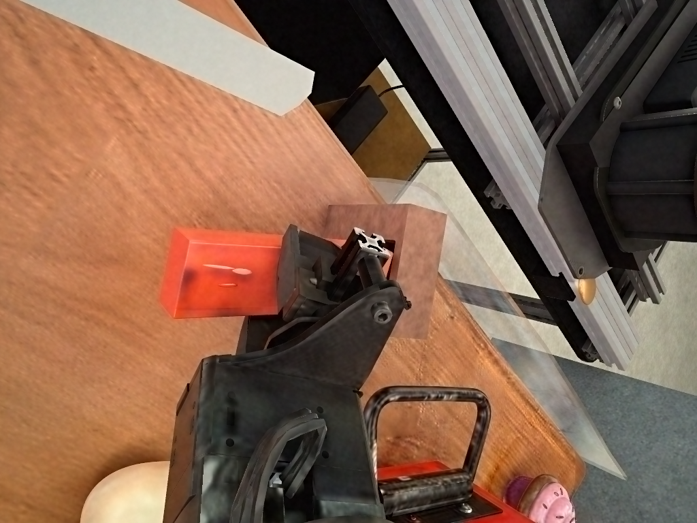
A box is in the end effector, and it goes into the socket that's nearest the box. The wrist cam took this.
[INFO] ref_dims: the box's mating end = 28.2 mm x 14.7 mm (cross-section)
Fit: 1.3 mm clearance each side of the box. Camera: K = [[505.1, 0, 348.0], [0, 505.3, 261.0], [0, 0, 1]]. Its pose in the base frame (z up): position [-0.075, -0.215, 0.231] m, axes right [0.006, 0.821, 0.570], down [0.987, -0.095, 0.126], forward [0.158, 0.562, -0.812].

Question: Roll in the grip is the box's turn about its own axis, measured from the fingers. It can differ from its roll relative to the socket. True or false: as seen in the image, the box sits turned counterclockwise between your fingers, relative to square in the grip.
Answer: True
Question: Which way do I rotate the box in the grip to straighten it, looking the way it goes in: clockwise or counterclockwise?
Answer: clockwise
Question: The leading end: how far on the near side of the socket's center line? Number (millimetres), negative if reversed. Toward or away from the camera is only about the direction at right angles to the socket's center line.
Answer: 2.1
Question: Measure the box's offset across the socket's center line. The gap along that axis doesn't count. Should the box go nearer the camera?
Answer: No
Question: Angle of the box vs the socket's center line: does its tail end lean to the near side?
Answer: Yes
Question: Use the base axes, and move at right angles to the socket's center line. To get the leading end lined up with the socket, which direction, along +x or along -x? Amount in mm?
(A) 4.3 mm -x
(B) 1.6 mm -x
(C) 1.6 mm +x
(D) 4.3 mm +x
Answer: B
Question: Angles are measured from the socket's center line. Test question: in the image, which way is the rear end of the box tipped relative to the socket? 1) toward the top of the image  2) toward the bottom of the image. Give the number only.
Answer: 2
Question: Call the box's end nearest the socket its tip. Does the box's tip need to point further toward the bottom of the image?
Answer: Yes
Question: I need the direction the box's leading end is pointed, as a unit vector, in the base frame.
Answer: [0.16, 0.98, -0.10]
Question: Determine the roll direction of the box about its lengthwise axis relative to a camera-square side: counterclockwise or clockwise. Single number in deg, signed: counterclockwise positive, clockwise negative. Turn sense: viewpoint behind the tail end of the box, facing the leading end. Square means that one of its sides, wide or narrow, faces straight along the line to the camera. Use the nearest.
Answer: -21
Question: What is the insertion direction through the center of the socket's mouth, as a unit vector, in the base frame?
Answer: [0.24, 0.97, 0.00]
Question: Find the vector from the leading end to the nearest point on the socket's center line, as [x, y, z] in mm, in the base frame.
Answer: [-1.6, 0.4, -2.1]
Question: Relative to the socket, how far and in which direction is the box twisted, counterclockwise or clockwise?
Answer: It's twisted 16° clockwise.
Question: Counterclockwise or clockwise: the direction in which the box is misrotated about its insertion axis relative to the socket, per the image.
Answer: clockwise
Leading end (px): (375, 276)
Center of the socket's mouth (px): (377, 272)
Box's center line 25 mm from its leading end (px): (332, 274)
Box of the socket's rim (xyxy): [360, 238, 395, 309]
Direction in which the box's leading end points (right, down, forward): [0.75, 0.05, 0.66]
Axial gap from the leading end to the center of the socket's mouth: 2.6 mm
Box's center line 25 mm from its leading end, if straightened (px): (329, 268)
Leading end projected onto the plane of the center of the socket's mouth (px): (379, 276)
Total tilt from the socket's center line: 8°
